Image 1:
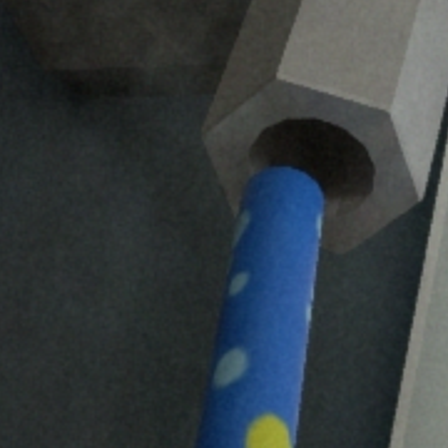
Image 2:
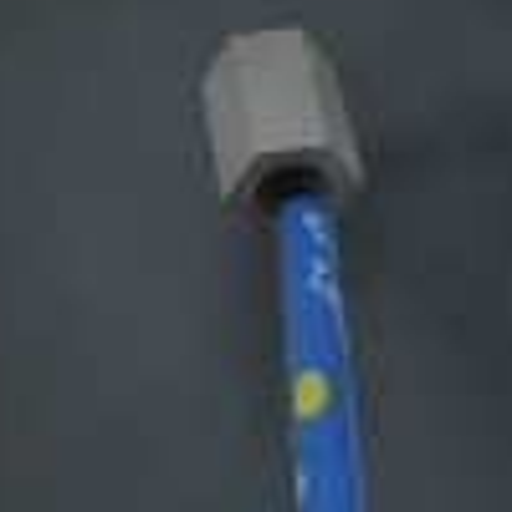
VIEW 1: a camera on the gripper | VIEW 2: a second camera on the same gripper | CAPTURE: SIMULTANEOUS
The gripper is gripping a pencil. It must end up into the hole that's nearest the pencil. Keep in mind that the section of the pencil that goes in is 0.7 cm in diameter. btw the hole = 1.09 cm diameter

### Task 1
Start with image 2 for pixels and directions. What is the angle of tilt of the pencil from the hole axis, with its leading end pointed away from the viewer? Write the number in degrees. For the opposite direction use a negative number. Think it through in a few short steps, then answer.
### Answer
If it were straight, the pencil would be seen about 48° from end-on
It's seen about 39° from end-on
Its tail end leans 48 - 39 = 9° toward the viewer, so its leading end points away from the viewer
So: 9
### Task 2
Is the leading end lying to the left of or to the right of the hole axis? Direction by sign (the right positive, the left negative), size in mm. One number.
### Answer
0.6
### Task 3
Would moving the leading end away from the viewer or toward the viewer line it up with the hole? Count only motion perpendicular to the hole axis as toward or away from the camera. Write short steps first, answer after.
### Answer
Image 2: leading end at [303, 217], hole at [293, 192]
Image 1: leading end at [282, 200], hole at [311, 169]
Let g be the gap along the axis, d the offset away from image 2's camera, and s the offset to the right in image 2
s ≈ 0.6 mm
In image 2 it looks 3.6 mm out along the axis: 0.72 g + 0.69 d = 3.6
In image 1 it looks -1.5 mm across the axis (right is positive): -0.79 d + 0.61 s = -1.5
Solving: g = 2.7 mm, d = 2.4 mm
So: toward
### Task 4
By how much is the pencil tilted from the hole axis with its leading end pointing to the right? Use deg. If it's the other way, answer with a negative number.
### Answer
4
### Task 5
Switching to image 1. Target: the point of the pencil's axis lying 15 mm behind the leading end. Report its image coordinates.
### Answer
[266, 304]
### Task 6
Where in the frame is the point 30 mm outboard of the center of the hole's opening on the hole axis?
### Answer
[234, 421]
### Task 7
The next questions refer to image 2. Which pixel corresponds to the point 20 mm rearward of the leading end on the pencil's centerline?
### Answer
[314, 318]
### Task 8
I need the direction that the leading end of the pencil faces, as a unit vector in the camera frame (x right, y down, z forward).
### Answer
[0.03, -0.75, 0.66]
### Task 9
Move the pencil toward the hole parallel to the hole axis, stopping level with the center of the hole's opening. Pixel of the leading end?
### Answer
[300, 203]
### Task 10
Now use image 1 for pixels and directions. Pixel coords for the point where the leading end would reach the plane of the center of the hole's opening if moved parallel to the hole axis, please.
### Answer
[289, 181]
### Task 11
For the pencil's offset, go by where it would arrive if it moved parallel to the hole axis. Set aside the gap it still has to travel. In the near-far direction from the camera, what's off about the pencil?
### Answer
It's too far from the camera.
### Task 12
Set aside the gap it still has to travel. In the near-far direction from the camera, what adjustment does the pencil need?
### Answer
Move it nearer the camera.
